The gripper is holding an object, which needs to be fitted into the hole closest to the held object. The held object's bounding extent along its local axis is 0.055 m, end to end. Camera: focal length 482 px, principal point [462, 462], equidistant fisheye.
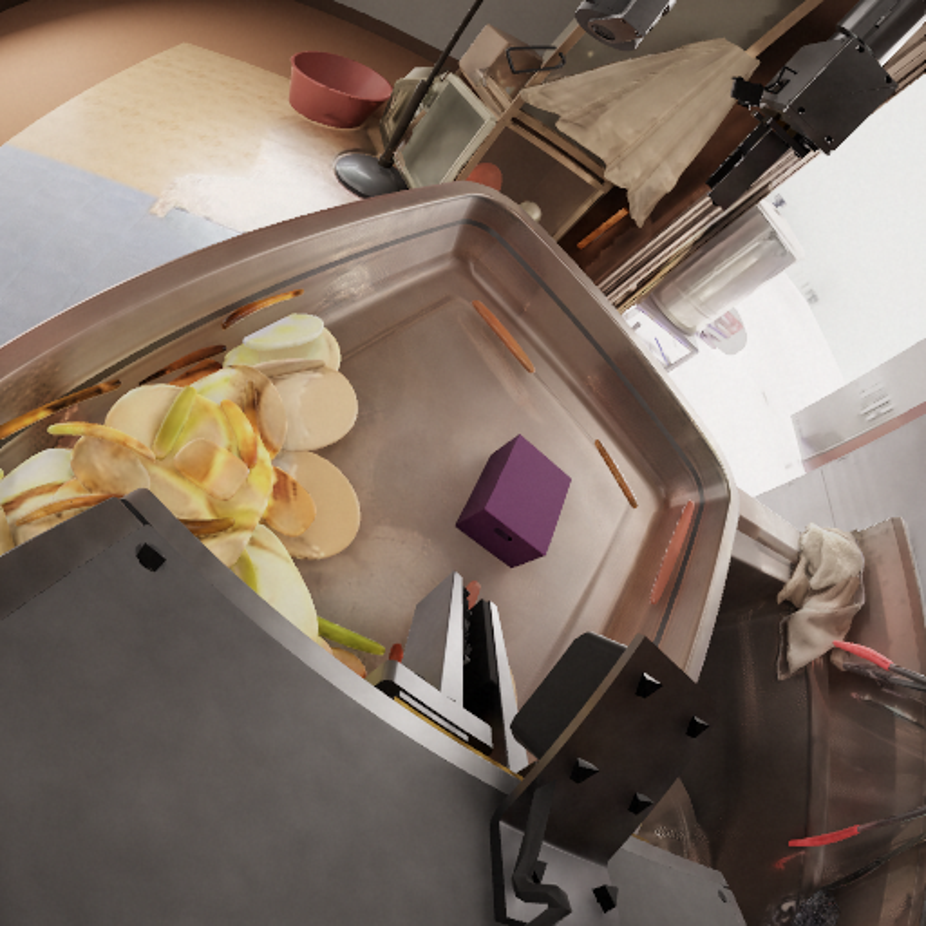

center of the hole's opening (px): [502, 534]
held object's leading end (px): [477, 581]
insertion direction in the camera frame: [0.38, -0.69, 0.62]
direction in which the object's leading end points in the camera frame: [0.43, -0.66, 0.61]
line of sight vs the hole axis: 57.3°
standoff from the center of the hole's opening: 2.2 cm
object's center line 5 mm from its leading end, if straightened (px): [472, 592]
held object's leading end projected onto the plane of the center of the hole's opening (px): [496, 538]
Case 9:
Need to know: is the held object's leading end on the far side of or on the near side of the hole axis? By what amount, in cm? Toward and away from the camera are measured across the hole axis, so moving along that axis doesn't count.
far side, 0.5 cm
